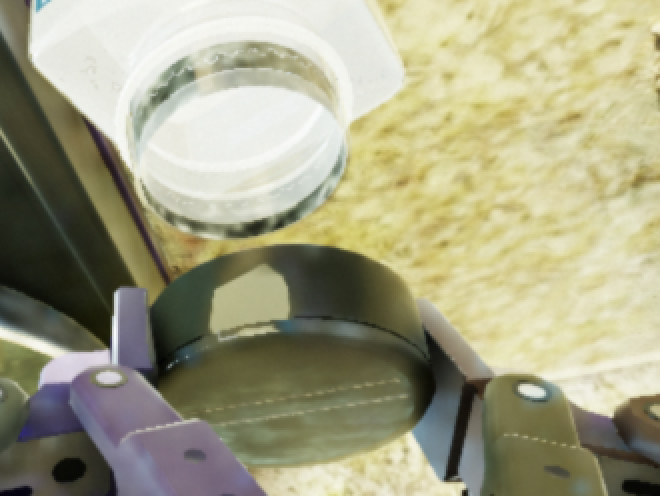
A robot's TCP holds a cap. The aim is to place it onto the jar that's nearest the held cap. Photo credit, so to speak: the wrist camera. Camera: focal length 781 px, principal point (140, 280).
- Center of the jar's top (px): (242, 170)
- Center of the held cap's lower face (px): (278, 327)
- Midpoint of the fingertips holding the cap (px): (267, 327)
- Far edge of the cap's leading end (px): (290, 391)
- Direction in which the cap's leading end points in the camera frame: [0.02, -0.80, 0.61]
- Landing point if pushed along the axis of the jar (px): (253, 203)
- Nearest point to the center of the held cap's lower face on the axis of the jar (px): (266, 296)

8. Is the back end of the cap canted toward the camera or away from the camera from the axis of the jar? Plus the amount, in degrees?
Away, 1°

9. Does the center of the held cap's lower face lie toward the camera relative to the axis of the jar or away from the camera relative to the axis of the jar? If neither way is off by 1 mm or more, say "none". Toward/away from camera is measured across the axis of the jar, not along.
Away

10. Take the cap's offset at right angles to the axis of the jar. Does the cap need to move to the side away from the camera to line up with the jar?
No

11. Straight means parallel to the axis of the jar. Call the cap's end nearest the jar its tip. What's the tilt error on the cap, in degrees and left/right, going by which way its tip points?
4° right

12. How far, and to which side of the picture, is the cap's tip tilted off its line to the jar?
4° to the right
